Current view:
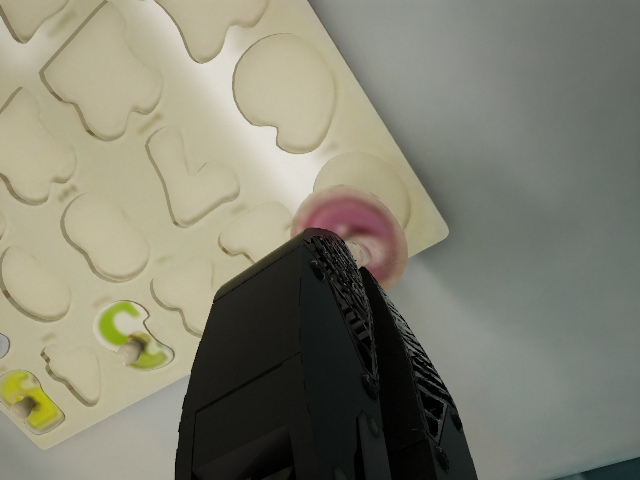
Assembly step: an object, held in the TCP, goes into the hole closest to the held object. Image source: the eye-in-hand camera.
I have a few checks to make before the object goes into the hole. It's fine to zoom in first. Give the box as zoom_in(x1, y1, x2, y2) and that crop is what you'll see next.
zoom_in(200, 70, 460, 330)
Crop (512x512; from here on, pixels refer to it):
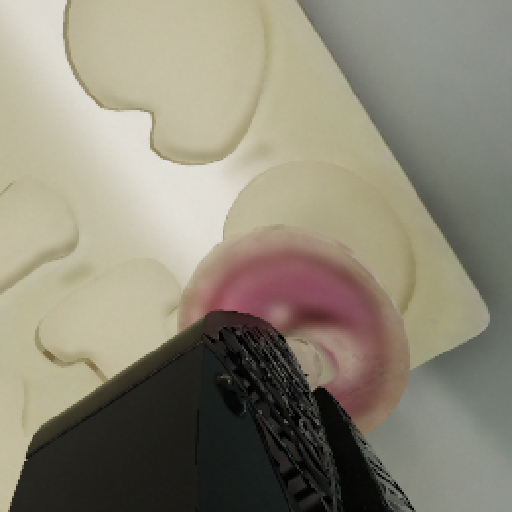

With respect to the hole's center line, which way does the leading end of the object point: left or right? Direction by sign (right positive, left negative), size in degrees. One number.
-2

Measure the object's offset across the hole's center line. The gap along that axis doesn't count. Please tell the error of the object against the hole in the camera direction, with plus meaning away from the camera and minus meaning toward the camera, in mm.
+3.7 mm

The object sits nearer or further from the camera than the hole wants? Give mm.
Further, 3.7 mm.
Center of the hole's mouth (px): x=317, y=262
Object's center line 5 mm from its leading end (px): x=294, y=349
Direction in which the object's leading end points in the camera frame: [0.15, -0.44, 0.89]
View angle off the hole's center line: 17°
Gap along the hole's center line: 35.2 mm
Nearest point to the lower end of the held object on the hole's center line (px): x=302, y=319
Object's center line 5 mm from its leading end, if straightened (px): x=293, y=347
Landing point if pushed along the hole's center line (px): x=312, y=278
